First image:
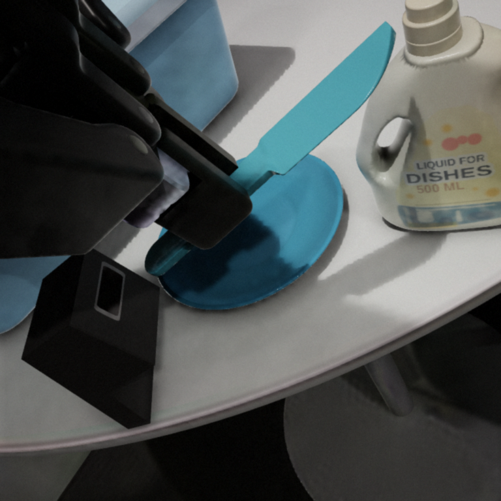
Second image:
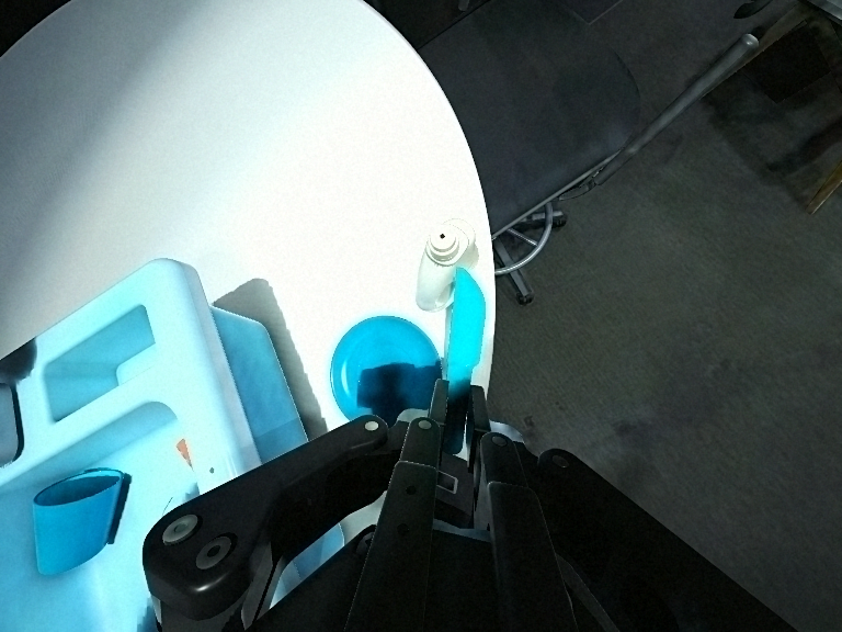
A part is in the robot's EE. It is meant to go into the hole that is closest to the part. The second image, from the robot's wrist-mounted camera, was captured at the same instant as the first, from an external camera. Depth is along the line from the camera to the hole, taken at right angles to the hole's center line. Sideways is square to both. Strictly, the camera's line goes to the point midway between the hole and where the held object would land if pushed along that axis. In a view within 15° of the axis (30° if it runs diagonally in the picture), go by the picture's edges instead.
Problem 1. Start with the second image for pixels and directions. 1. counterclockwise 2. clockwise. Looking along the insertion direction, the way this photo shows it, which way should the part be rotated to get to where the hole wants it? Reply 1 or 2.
2
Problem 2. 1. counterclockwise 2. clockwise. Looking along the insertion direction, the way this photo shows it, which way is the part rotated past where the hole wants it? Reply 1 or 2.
1
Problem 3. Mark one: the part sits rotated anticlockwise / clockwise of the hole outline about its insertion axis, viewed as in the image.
anticlockwise
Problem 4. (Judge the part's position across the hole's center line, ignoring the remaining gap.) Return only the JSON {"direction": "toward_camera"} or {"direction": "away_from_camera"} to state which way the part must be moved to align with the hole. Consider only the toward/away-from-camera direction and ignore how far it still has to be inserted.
{"direction": "toward_camera"}
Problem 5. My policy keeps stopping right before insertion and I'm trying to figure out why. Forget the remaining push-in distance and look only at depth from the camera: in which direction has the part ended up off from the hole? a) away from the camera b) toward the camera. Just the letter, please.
a
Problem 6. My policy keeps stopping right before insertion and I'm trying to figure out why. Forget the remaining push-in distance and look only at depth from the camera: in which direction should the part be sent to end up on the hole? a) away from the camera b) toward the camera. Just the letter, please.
b
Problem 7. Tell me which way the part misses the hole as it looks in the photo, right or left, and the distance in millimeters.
Right, 1.4 millimeters
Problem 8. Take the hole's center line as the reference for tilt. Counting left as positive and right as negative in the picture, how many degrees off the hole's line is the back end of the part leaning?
10°
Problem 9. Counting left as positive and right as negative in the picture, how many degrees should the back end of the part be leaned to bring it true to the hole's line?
-10°
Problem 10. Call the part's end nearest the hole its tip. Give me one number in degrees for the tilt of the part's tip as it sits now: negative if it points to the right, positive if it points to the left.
-10°
